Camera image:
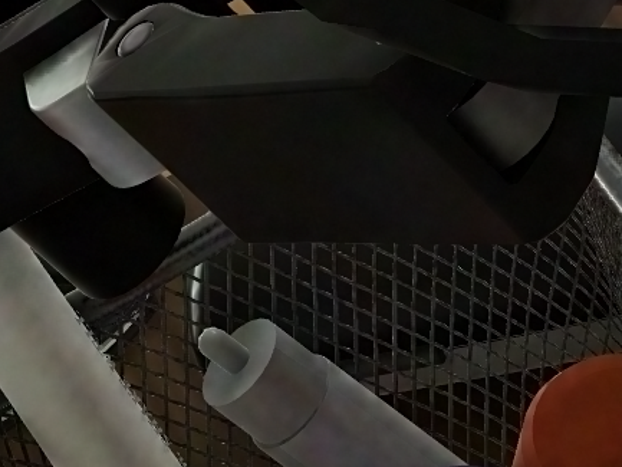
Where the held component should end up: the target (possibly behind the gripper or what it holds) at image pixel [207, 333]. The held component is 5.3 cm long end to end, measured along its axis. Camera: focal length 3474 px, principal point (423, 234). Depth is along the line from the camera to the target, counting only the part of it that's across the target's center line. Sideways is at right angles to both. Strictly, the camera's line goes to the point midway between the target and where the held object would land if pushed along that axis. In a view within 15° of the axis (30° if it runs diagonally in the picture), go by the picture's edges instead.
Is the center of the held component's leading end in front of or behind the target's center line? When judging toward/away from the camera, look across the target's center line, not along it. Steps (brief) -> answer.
Leading end at (131, 241), target at (207, 333)
Gap along the axis ≈ 23.5 mm
Pushed straight on, it lands at (208, 362)
Its miss has a component of 24.8 px toward the viewer
Scale that way ≈ 4.41 px/mm
Offset = 24.8 / 4.41 = 5.6 mm
=> In front
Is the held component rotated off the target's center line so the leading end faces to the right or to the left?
Right
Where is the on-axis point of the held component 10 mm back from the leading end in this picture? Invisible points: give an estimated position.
(82, 198)
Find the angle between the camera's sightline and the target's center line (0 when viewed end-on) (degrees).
53
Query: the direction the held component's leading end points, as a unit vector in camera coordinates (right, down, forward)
[0.60, 0.56, 0.58]
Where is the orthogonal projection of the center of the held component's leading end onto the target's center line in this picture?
(131, 212)
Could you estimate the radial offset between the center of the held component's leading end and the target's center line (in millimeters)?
6.0
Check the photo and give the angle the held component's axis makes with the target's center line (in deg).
14
